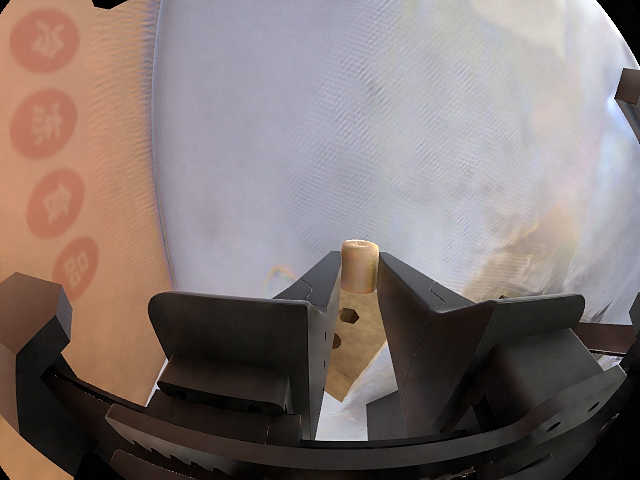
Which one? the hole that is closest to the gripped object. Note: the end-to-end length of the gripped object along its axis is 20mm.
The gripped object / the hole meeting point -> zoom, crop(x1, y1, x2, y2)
crop(250, 220, 420, 390)
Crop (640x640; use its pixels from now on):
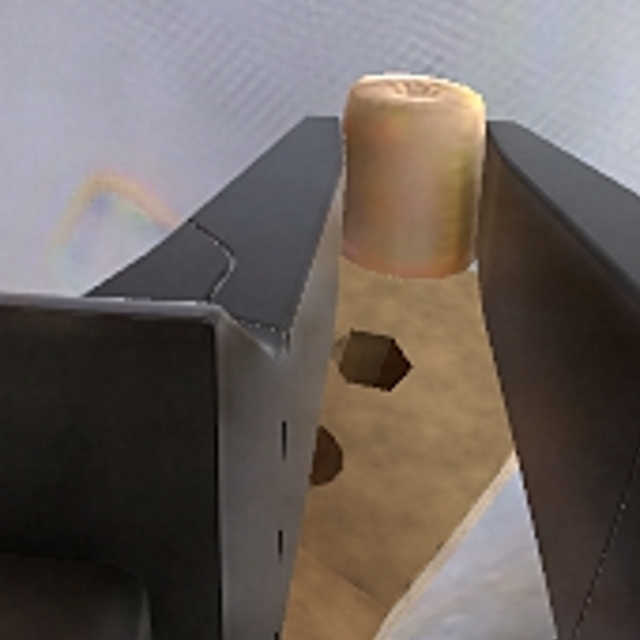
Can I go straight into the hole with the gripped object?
Not yet. Tilt the gripped object's back end 11.6° right and 7.3° towards the camera, pivoting on its leading end. Move the gripped object 6.6 mm left and 2.8 mm towards the camera. Then push it straight in.
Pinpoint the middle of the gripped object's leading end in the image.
[402, 252]
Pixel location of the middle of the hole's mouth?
[281, 443]
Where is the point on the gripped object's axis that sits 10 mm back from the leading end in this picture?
[409, 173]
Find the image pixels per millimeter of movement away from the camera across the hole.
5.7
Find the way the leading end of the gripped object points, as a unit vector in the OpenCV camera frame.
[-0.01, 0.93, 0.36]
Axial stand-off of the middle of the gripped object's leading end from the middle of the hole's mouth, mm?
35.1 mm
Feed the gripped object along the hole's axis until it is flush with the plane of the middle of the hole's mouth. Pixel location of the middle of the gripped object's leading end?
[334, 444]
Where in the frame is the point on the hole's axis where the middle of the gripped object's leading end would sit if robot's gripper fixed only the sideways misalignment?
[341, 249]
